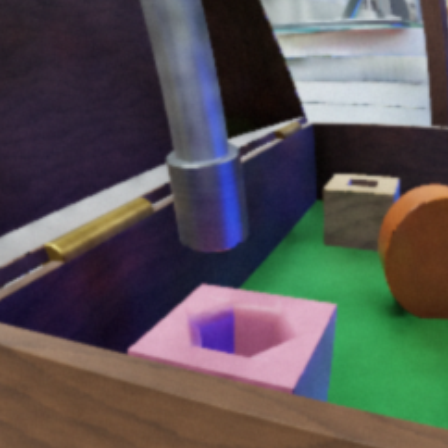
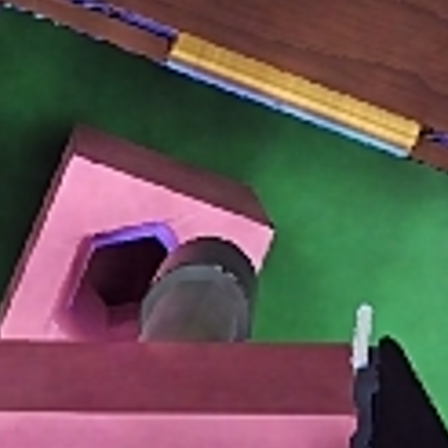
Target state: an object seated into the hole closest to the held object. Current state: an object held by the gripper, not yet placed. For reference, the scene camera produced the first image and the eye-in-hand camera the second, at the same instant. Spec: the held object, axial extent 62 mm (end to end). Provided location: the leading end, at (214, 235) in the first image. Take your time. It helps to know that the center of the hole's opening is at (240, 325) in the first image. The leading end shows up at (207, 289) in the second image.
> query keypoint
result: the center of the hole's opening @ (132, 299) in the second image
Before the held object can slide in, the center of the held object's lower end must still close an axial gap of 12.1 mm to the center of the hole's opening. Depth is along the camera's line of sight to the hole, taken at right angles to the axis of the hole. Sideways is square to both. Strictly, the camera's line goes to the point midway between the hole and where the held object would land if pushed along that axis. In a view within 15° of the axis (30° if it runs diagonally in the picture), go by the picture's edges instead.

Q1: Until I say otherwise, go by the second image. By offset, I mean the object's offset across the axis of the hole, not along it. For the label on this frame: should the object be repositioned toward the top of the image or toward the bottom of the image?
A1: Bottom

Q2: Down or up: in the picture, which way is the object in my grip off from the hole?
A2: up
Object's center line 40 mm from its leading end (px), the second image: (165, 401)
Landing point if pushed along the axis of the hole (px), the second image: (199, 262)
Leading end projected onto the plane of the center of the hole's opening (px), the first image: (218, 304)

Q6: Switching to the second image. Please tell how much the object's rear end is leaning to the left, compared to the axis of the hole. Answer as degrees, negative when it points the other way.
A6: +8.9
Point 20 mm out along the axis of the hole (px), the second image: (136, 352)
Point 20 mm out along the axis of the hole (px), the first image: (235, 198)

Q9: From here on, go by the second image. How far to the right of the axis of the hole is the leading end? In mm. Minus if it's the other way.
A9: +8

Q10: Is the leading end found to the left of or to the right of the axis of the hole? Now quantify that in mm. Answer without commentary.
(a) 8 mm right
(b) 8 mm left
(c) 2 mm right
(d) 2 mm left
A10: a
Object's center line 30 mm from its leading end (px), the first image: (182, 47)
